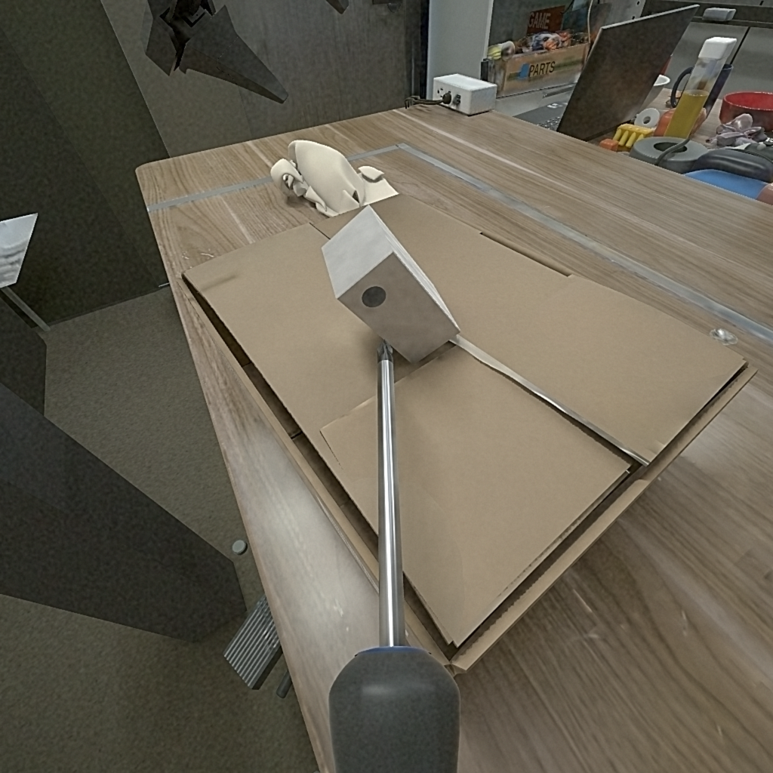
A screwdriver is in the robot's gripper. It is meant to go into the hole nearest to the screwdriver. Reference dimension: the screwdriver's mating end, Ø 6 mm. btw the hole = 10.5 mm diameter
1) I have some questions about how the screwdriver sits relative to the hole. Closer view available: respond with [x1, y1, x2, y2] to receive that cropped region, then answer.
[320, 260, 450, 390]
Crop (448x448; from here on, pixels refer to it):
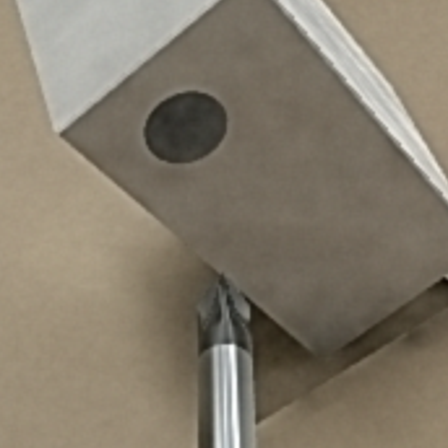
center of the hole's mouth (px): [186, 128]
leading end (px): [222, 278]
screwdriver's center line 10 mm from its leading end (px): [224, 338]
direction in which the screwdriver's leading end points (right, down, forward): [-0.02, -0.75, 0.66]
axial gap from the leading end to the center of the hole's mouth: 0.0197 m
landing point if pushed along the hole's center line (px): [183, 176]
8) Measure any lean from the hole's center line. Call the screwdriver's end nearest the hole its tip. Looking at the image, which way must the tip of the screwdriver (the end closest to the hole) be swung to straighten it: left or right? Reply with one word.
left
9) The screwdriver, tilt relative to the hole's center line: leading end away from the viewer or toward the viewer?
away
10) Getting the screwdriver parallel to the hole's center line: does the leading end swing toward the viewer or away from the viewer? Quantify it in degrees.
toward, 4°
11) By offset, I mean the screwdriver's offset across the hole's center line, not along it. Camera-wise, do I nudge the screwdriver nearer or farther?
nearer
